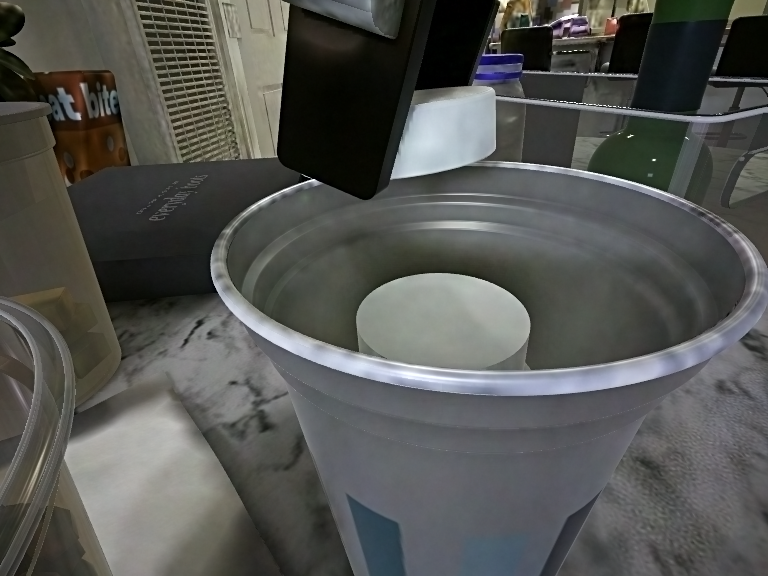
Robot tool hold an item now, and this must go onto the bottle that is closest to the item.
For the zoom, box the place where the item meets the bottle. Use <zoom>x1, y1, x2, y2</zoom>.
<zoom>310, 110, 660, 460</zoom>
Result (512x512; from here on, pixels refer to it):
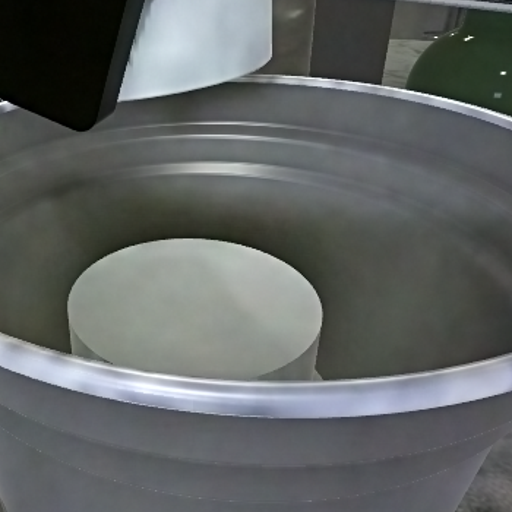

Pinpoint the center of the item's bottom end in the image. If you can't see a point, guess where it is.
[125, 69]

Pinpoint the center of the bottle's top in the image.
[191, 297]

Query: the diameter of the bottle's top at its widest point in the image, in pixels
256

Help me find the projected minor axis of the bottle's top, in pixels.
143

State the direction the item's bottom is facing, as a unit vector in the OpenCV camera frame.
[0.12, 0.87, 0.47]

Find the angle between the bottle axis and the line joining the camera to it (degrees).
56

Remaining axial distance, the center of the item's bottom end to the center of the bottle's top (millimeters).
32.2 mm

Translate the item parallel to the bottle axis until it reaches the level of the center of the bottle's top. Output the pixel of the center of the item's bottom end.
[131, 239]

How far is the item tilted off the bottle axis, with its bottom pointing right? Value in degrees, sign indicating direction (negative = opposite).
+4

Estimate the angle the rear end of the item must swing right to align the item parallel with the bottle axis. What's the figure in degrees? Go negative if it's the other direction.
+4

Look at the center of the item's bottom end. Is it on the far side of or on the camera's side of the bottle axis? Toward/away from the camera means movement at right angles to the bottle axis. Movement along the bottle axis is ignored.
Far side

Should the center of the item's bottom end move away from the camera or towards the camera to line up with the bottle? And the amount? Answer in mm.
20.1 mm towards

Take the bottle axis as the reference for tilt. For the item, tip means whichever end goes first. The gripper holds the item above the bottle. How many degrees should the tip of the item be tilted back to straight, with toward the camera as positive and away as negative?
-2°

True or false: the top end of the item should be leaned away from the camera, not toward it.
False

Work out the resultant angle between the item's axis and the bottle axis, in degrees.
4
